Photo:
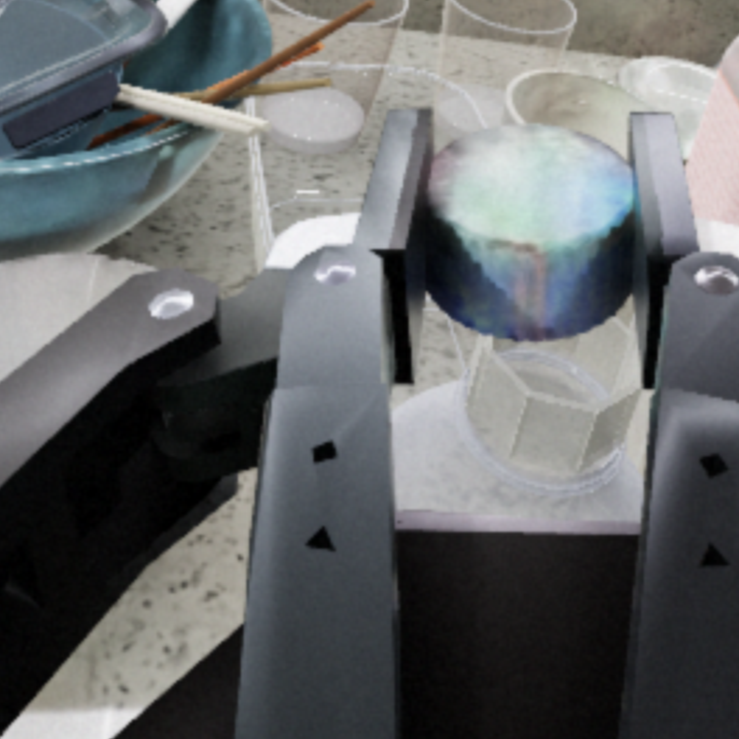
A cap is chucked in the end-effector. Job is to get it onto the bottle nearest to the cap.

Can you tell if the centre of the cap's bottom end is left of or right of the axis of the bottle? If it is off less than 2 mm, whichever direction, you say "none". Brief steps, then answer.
Lower end at [528, 265], bottle at [563, 342]
Gap along the axis ≈ 15.4 mm
Pushed straight on, it lands at [505, 342]
Its miss has a component of 55.3 px left
Scale that way ≈ 6.22 px/mm
Offset = 55.3 / 6.22 = 8.9 mm
Answer: Left
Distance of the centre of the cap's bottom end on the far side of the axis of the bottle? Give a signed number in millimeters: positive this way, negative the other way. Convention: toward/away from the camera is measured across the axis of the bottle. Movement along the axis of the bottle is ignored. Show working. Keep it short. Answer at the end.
Lower end at [528, 265], bottle at [563, 342]
Gap along the axis ≈ 15.4 mm
Pushed straight on, it lands at [505, 342]
Its miss has a component of 20.2 px closer to the camera
Scale that way ≈ 4.29 px/mm
Offset = 20.2 / 4.29 = 4.7 mm
Answer: -4.7
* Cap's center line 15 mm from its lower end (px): [529, 183]
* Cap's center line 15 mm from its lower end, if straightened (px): [551, 186]
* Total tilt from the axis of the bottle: 13°
